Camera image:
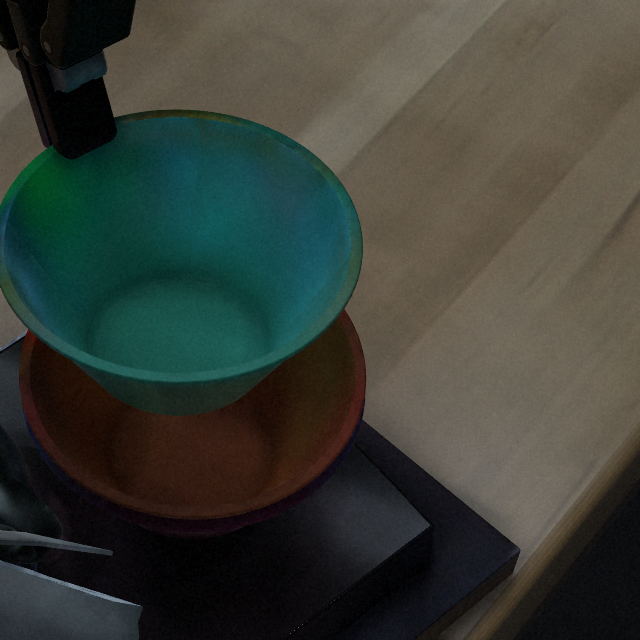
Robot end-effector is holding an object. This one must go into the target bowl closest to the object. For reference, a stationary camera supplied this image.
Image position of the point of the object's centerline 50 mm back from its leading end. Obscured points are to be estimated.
x=178, y=248
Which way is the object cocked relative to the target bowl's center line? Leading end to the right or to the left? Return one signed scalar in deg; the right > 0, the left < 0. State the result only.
1
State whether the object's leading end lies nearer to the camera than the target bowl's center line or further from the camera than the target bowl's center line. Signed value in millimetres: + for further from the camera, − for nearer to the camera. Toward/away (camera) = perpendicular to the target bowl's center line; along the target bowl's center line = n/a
0
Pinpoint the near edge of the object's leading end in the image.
x=176, y=418
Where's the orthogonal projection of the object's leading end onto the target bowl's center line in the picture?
x=194, y=345
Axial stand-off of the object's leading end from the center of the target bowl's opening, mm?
14 mm
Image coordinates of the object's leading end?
x=178, y=346
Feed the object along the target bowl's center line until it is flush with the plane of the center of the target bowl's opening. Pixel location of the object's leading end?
x=177, y=371
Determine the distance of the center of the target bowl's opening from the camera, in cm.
87.2 cm
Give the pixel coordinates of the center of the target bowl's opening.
x=193, y=370
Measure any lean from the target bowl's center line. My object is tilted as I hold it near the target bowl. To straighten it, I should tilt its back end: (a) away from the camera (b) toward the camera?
b
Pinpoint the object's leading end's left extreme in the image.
x=86, y=345
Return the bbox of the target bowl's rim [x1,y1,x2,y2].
[31, 244, 353, 504]
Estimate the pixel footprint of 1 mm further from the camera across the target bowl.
2.3
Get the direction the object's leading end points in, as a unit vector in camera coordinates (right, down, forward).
[-0.05, 0.65, 0.76]
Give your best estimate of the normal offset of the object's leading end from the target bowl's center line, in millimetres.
5 mm
